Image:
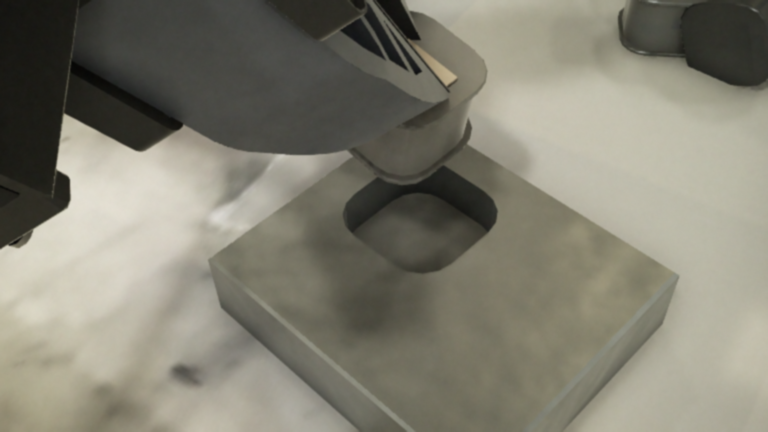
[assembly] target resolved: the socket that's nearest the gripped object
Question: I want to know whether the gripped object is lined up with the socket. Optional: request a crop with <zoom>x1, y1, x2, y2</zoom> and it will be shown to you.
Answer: <zoom>270, 20, 580, 330</zoom>
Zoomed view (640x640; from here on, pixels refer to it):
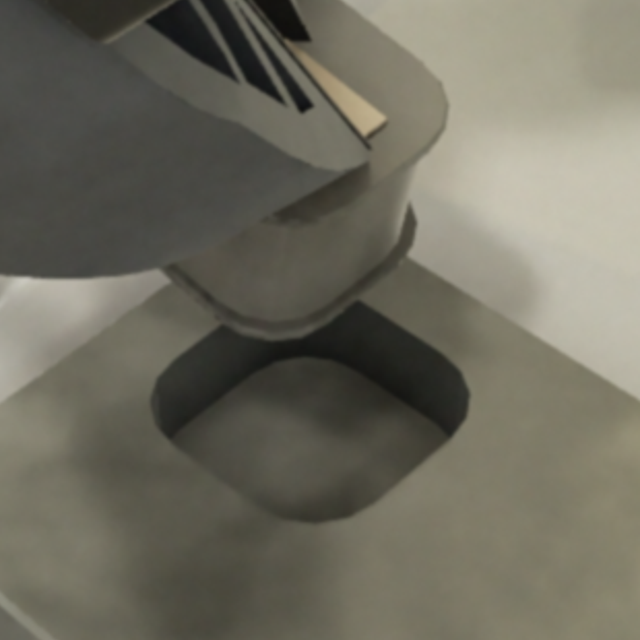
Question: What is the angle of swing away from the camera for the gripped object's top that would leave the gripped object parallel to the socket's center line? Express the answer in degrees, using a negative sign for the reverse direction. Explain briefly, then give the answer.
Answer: If it were straight, the gripped object would be seen about 48° from end-on
It's seen about 39° from end-on
Its top leans 48 - 39 = 9° nearer to the camera, so its leading end points further from the camera
=> 9
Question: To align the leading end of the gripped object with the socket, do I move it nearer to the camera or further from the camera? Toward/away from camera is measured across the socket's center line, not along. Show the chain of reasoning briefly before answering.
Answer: Leading end at [269, 220], socket at [309, 397]
Gap along the axis ≈ 24.6 mm
Pushed straight in, it lands at [271, 377]
Its miss has a component of 20.4 px further from the camera
Scale that way ≈ 6.35 px/mm
Offset = 20.4 / 6.35 = 3.2 mm
=> Nearer
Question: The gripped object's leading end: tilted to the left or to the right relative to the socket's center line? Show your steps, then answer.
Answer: Leading end at [269, 220]
10 mm back along its center line: [279, 160]
If it were straight, that would be at [268, 148]
The difference has a component of 11.3 px to the right
At about 9.76 px/mm, that's 11.3 / 9.76 = 1.2 mm
Its top leans asin(1.2 / 10) = 7° that way, so its leading end points to the left
=> Left
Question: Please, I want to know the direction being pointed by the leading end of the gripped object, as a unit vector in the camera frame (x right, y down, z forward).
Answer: [-0.09, 0.53, 0.84]
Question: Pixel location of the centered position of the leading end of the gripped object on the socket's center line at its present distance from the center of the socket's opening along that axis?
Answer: [310, 241]
